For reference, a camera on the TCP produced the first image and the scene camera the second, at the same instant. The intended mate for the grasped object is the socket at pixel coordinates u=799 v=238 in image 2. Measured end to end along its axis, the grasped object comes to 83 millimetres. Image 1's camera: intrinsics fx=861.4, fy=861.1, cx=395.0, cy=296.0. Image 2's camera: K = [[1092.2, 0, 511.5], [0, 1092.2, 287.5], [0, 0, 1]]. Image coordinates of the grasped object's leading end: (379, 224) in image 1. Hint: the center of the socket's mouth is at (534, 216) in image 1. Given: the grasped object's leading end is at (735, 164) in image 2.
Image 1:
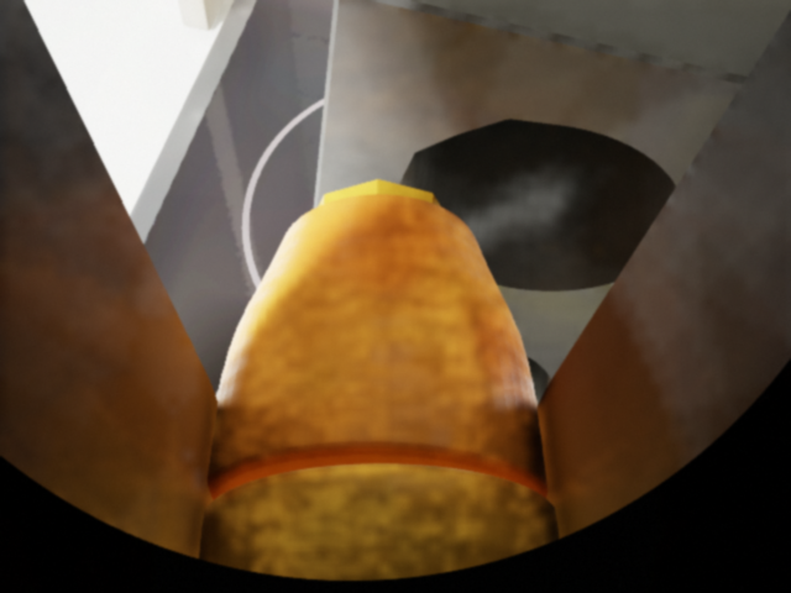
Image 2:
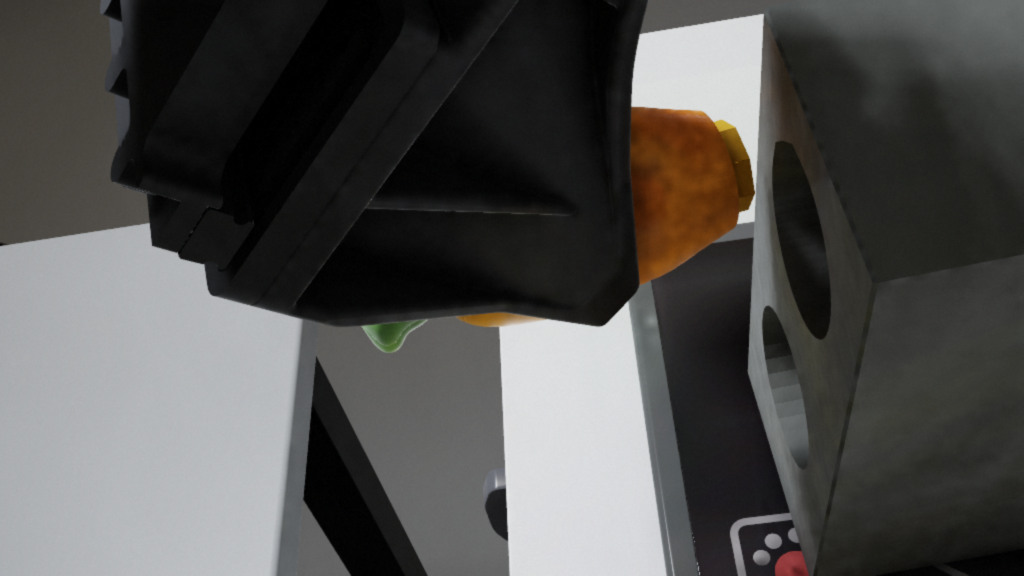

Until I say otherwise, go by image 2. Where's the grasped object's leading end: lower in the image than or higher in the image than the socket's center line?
higher

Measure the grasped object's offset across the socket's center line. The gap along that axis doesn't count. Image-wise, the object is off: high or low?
High

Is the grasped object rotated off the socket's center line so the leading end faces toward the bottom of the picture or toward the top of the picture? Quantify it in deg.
up, 4°

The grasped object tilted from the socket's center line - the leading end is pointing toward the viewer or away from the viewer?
away

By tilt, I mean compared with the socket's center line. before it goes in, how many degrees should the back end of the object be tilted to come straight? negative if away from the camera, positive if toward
-8°

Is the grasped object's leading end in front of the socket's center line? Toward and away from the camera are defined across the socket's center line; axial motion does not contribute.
no

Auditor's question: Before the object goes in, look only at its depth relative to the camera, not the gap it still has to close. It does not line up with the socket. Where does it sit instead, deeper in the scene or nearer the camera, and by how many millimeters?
Deeper in the scene, 12 mm
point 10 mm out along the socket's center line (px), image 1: (528, 279)
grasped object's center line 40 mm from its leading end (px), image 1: (373, 529)
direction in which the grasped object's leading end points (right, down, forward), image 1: [0.01, -0.85, 0.53]
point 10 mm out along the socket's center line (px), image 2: (747, 248)
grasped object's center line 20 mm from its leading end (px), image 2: (641, 190)
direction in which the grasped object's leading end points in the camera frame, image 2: [0.96, -0.27, 0.09]
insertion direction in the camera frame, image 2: [0.98, -0.19, -0.05]
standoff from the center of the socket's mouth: 7 mm
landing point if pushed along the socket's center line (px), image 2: (770, 157)
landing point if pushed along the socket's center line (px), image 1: (388, 181)

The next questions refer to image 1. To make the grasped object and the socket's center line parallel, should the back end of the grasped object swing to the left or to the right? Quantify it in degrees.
left, 9°

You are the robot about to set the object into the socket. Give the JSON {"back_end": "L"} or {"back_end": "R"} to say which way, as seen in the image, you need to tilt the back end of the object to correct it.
{"back_end": "L"}
